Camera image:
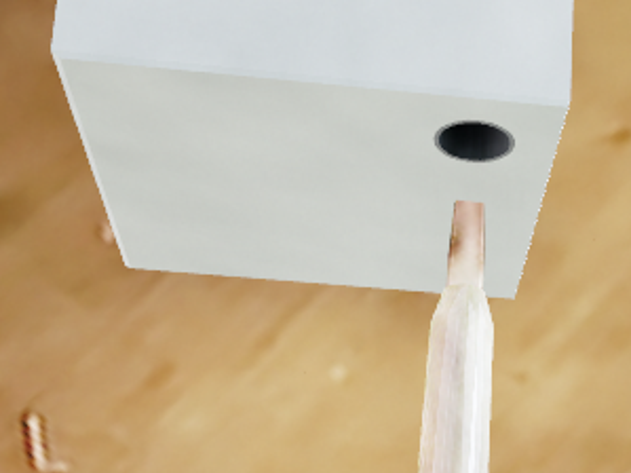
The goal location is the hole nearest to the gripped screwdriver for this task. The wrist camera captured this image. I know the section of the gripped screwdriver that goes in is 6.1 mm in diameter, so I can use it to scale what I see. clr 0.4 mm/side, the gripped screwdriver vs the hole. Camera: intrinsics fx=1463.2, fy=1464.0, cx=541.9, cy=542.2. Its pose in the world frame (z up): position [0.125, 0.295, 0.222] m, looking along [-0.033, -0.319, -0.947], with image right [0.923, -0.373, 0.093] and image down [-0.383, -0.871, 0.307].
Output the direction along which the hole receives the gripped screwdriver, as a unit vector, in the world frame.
[0.39, 0.76, -0.52]
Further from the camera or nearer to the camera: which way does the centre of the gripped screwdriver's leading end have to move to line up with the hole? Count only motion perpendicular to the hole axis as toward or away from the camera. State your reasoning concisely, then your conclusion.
Leading end at (469, 202), hole at (474, 141)
Gap along the axis ≈ 9.0 mm
Pushed straight in, it lands at (473, 110)
Its miss has a component of 31.3 px nearer to the camera
Scale that way ≈ 5.68 px/mm
Offset = 31.3 / 5.68 = 5.5 mm
Final answer: Further
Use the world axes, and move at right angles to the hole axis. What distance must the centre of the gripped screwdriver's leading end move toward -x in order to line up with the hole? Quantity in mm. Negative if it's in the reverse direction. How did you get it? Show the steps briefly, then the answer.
Move to the right ≈ 0.2 mm, along [0.90, -0.43, 0.05]
Move further from the camera ≈ 5.5 mm, along [-0.19, -0.49, -0.85]
x: 0.2 × 0.9 + 5.5 × -0.19 = -0.9 mm
Final answer: 0.9
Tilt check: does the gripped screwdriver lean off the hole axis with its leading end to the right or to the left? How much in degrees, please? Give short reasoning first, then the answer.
Leading end at (469, 202)
20 mm back along its center line: (456, 419)
If it were straight, that would be at (459, 419)
The difference has a component of 3.5 px to the left
At about 11.89 px/mm, that's 3.5 / 11.89 = 0.3 mm
Its rear end leans asin(0.3 / 20) = 1° that way, so its leading end points to the right
Final answer: 1° right
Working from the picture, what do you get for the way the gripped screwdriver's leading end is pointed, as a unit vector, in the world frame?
[0.40, 0.75, -0.52]
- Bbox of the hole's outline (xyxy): [438, 122, 510, 160]
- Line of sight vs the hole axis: 61°
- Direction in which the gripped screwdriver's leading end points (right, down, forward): [0.04, -0.97, 0.24]
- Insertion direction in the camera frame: [0.03, -0.97, 0.24]
